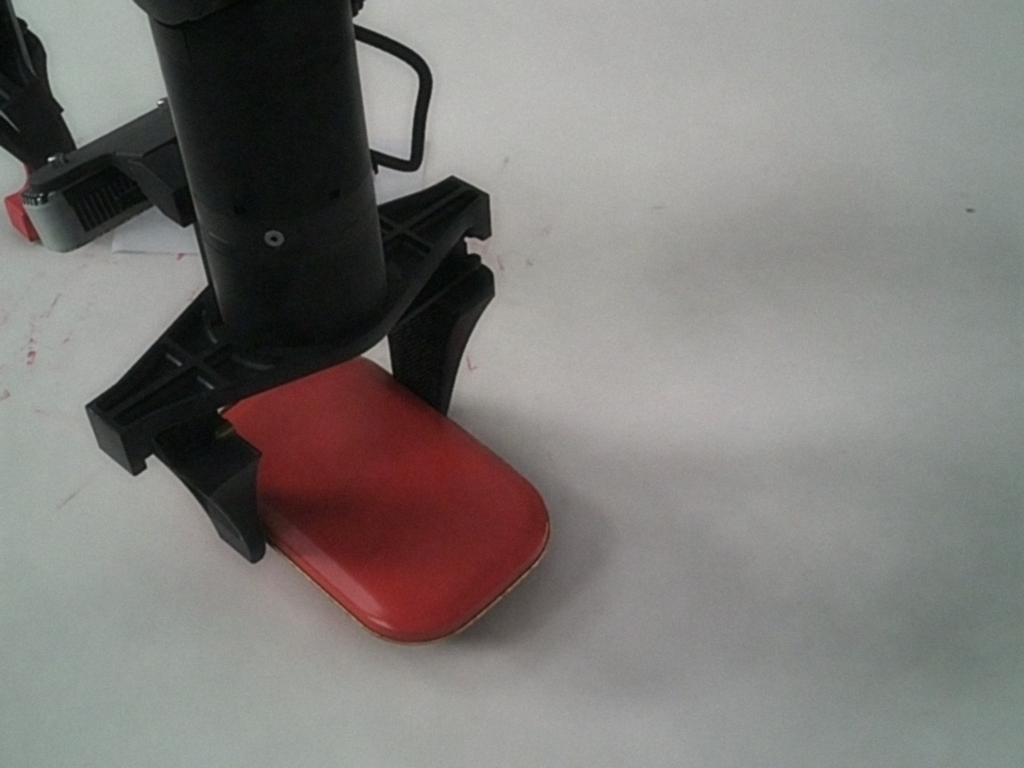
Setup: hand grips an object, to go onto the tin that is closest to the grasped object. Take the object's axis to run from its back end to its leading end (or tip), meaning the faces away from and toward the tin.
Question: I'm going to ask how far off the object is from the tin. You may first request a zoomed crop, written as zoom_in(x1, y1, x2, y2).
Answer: zoom_in(150, 190, 710, 750)
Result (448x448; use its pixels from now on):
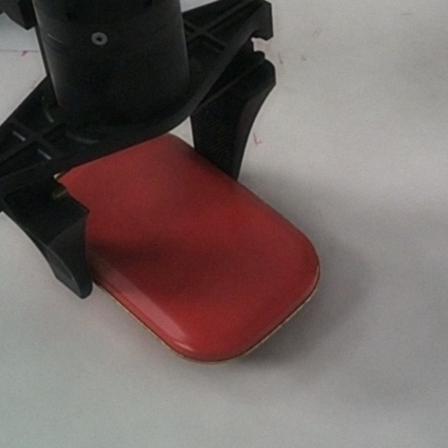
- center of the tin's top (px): (173, 218)
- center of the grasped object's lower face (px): (178, 241)
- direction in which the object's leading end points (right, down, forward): [-0.02, 0.66, 0.75]
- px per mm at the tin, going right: 2.0
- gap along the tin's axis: 7 mm
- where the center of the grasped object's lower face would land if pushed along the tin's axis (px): (179, 251)
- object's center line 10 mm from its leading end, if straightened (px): (177, 227)
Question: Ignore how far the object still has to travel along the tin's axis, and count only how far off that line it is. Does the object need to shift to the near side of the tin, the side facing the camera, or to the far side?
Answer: far
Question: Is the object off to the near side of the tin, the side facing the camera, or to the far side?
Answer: near
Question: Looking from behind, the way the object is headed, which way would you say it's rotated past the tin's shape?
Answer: Counterclockwise.
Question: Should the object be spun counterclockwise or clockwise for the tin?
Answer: Clockwise
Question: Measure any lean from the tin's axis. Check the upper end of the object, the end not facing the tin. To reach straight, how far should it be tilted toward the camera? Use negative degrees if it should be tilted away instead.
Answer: -5°
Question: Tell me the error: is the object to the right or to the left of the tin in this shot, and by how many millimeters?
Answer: To the right, 2 millimeters
